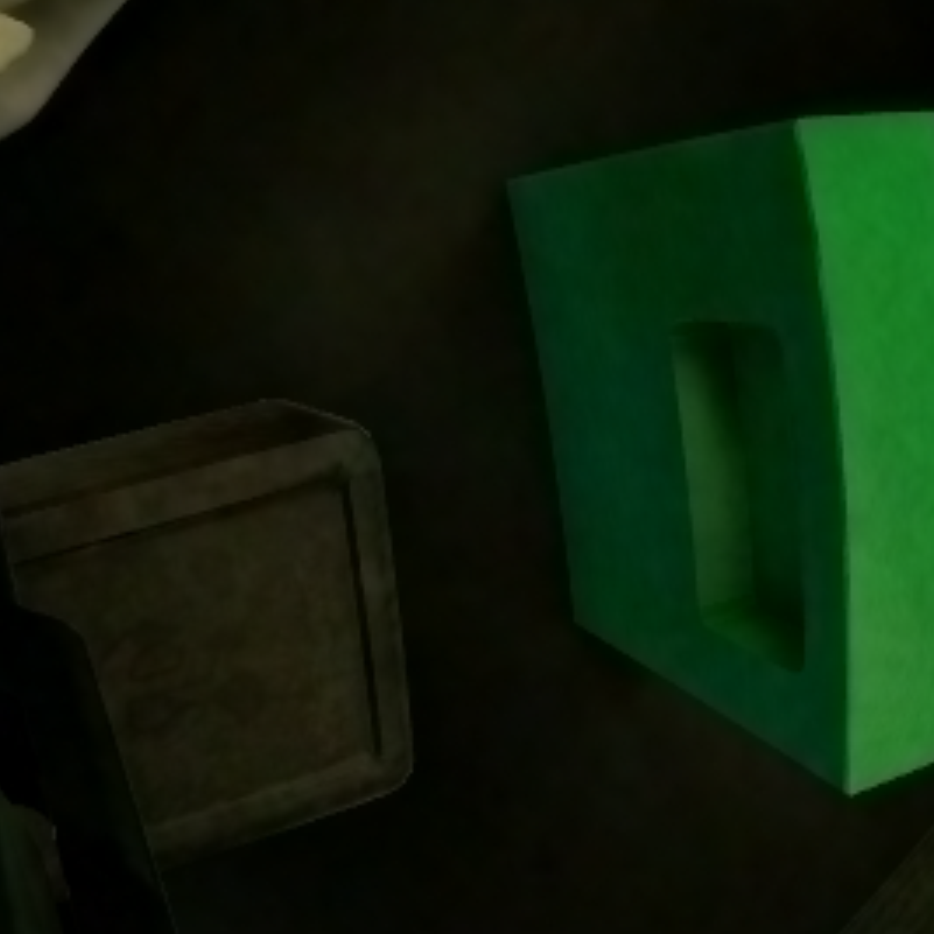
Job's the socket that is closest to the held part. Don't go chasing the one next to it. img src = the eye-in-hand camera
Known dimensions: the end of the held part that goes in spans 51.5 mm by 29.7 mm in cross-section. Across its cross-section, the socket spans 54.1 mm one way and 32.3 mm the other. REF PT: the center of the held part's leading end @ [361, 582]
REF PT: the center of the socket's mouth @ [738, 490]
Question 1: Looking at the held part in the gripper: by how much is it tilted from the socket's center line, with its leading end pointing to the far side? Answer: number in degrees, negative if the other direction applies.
+9

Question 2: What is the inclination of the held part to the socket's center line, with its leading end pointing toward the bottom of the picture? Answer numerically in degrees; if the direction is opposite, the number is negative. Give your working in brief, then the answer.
Leading end at [361, 582]
30 mm back along its center line: [157, 642]
If it were straight, that would be at [150, 634]
The difference has a component of 9.0 px toward the bottom of the picture
At about 7.5 px/mm, that's 9.0 / 7.5 = 1.2 mm
Its rear end leans asin(1.2 / 30) = 2° that way, so its leading end points toward the top of the picture
Answer: -2

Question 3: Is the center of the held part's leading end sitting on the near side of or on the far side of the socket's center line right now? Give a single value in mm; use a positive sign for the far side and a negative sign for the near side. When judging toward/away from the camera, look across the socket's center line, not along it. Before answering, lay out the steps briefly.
Leading end at [361, 582], socket at [738, 490]
Gap along the axis ≈ 66.4 mm
Pushed straight in, it lands at [757, 485]
Its miss has a component of 19.3 px to the near side
Scale that way ≈ 3.31 px/mm
Offset = 19.3 / 3.31 = 5.8 mm
Answer: -5.8

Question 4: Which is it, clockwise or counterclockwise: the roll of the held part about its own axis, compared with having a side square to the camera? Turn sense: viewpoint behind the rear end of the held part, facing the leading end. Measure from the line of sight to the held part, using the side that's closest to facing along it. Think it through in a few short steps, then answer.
Across its leading end, its midline runs from [337, 414] to [380, 734]
Square to the camera, that would run from [311, 417] to [407, 748]
So it's rolled about 22° clockwise
Answer: Clockwise

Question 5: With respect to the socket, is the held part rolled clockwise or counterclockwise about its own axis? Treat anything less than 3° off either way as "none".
Clockwise

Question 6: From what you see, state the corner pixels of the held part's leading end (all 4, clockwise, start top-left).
[295, 400], [387, 430], [426, 774], [339, 699]

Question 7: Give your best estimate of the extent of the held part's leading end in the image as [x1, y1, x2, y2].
[295, 400, 426, 774]

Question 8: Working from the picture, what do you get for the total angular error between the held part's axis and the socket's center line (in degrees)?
9
